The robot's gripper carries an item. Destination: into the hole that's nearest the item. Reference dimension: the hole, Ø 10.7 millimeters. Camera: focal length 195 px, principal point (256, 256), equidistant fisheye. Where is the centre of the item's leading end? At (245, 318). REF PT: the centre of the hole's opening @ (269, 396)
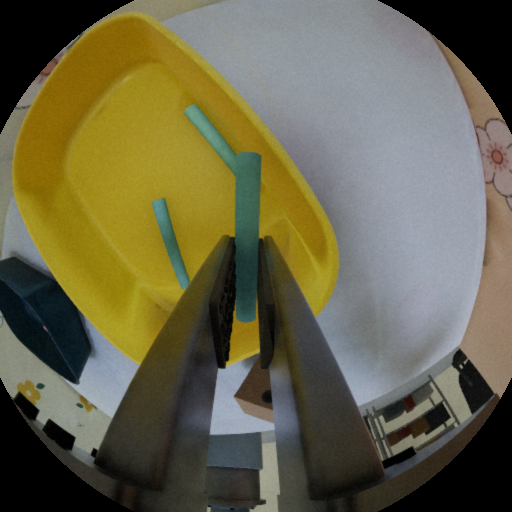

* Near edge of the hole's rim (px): (271, 401)
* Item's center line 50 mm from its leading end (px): (247, 207)
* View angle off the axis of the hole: 28°
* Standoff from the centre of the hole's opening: 9.1 cm
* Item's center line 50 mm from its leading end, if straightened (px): (217, 211)
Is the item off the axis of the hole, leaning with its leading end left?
Yes
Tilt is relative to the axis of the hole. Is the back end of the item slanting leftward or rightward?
It slants rightward.
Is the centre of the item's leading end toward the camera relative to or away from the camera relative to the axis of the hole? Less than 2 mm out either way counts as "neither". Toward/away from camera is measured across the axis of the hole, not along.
Toward
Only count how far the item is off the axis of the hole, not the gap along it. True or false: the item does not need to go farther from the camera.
False
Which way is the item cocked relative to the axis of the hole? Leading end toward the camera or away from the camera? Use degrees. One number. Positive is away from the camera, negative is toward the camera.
-9
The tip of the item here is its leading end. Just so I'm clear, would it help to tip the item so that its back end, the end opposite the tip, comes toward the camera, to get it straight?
Yes
